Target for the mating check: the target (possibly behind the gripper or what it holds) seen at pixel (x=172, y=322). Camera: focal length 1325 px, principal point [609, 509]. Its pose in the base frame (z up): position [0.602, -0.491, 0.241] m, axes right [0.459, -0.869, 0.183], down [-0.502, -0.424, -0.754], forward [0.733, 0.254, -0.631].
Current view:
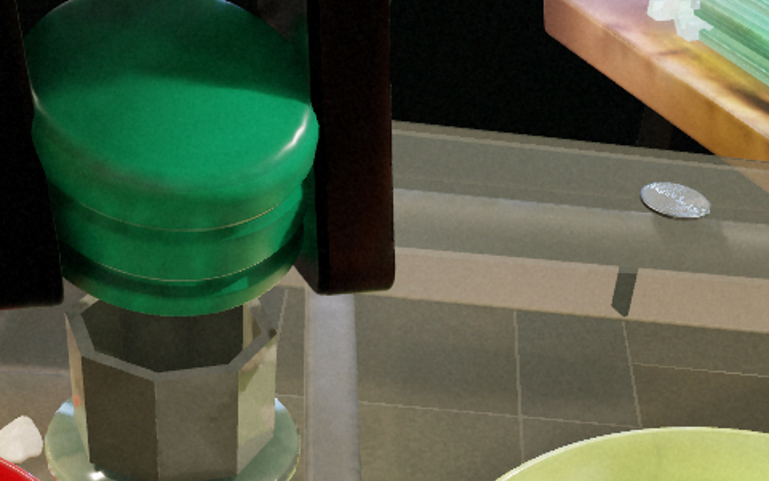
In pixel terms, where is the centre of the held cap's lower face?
[168, 211]
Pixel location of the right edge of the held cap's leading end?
[306, 220]
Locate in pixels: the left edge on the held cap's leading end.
[22, 203]
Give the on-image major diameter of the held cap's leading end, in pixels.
285
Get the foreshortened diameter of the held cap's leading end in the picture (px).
203
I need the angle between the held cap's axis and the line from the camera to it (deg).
42
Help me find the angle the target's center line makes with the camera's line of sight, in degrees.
57
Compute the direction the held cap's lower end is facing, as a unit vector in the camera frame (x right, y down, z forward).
[-0.29, 0.50, 0.82]
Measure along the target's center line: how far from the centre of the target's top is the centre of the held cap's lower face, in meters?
0.012 m
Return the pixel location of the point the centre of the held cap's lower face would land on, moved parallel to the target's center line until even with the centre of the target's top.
[172, 322]
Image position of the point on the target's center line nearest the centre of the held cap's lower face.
[169, 212]
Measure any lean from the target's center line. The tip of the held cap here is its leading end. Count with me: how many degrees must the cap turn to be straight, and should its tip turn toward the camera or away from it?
19 degrees, toward the camera.
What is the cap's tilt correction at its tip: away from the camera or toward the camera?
The tip needs 19° toward the camera.
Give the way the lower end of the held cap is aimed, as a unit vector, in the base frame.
[0.22, 0.25, -0.94]
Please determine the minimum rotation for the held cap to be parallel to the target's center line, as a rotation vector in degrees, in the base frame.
[-14, 13, 0]
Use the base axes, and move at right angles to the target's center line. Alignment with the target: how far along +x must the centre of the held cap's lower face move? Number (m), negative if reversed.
0.000
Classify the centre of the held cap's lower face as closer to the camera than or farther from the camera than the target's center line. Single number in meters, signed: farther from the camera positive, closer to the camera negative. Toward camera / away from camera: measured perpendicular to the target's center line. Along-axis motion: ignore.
0.000
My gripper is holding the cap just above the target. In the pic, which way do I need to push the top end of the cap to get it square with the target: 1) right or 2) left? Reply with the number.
2
